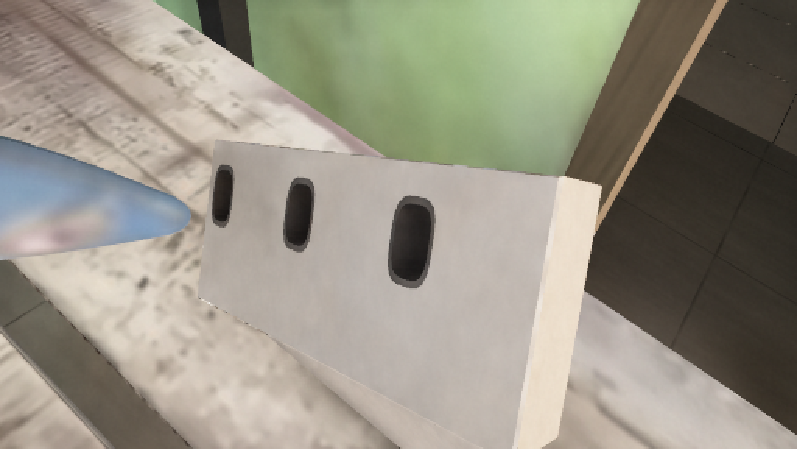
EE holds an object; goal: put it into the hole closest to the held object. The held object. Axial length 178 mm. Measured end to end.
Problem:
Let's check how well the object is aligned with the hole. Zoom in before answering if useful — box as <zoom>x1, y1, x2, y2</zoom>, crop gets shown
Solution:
<zoom>30, 59, 420, 449</zoom>
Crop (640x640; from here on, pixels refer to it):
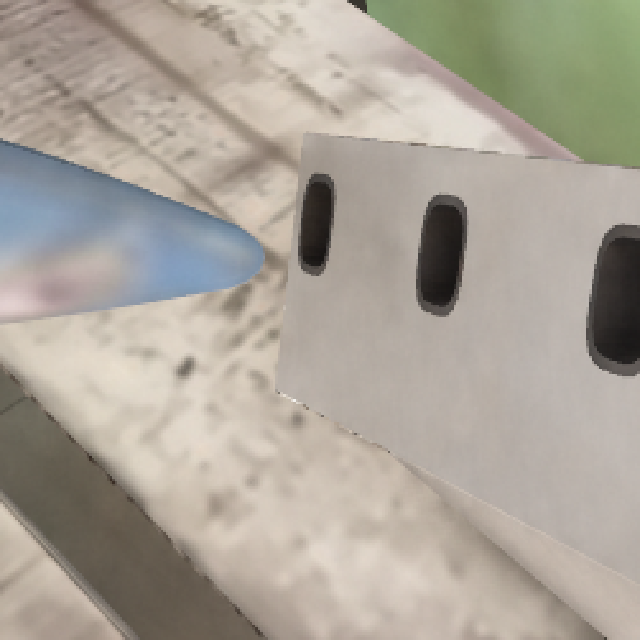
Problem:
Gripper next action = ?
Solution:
Swing the object's tail end 3° toward the bottom of the picture, pivoting on its leading end. Move the object 0.16 cm toward the top of the picture. Then guide it straight in.
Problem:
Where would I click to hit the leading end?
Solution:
(261, 258)
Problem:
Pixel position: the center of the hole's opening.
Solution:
(440, 255)
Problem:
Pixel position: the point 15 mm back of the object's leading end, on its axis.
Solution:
(120, 245)
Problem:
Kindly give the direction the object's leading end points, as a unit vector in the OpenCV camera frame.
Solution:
[0.63, 0.08, 0.77]
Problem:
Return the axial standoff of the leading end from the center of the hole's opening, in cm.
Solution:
2.54 cm
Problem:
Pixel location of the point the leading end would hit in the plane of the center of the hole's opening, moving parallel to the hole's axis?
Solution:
(438, 266)
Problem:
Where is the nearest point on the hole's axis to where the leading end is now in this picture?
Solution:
(263, 245)
